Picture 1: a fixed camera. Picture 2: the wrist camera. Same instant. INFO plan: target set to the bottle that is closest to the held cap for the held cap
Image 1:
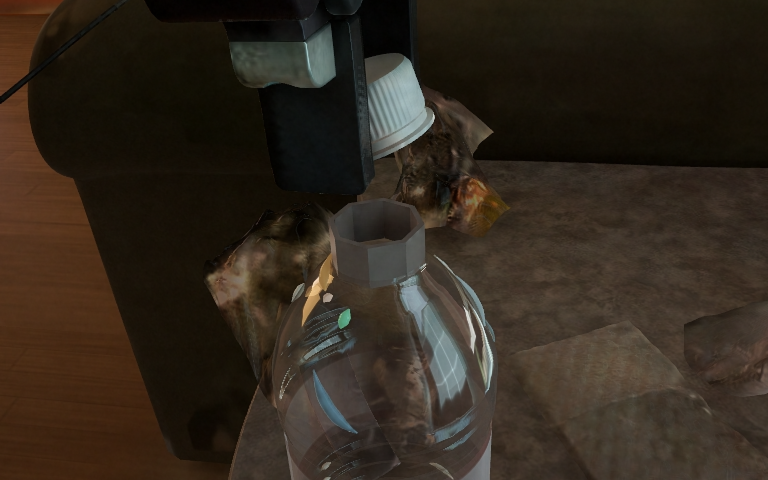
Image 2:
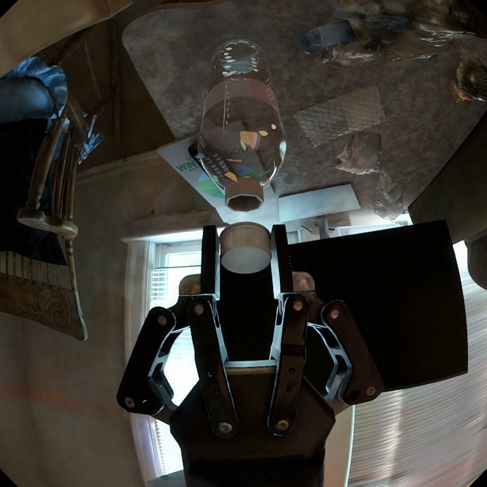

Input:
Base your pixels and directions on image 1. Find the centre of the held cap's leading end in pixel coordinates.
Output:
(373, 139)
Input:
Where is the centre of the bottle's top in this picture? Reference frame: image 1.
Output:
(375, 221)
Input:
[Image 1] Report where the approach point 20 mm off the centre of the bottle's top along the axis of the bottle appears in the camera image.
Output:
(371, 150)
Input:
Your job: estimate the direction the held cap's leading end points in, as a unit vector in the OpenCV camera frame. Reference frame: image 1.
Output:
[0.35, 0.84, 0.42]
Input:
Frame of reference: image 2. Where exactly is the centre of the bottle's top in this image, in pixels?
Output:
(244, 203)
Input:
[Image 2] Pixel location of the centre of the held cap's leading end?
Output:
(245, 238)
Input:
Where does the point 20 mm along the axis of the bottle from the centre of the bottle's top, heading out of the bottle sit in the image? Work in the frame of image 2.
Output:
(245, 233)
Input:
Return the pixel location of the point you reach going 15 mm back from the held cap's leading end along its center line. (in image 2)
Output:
(246, 260)
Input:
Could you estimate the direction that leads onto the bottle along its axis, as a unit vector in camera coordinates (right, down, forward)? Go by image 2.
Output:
[-0.03, -0.95, 0.32]
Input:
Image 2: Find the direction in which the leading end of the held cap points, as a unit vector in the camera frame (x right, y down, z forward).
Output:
[-0.03, -0.79, 0.61]
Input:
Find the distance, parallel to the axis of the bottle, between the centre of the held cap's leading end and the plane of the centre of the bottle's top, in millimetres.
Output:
22.9 mm
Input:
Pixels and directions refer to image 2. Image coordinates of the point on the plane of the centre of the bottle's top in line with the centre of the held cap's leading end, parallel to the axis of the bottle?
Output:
(243, 204)
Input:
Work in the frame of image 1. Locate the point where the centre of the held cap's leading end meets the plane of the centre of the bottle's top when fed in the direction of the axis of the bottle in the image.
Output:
(378, 222)
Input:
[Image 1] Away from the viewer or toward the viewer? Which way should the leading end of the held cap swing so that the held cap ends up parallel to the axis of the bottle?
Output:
away
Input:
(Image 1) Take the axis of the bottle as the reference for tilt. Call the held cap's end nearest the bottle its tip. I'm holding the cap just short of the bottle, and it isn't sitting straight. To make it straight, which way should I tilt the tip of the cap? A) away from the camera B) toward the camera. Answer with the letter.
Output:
A
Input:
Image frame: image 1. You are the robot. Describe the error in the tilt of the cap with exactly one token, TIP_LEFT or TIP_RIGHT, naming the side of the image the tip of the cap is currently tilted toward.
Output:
TIP_RIGHT
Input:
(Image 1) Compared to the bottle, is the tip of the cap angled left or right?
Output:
Right.
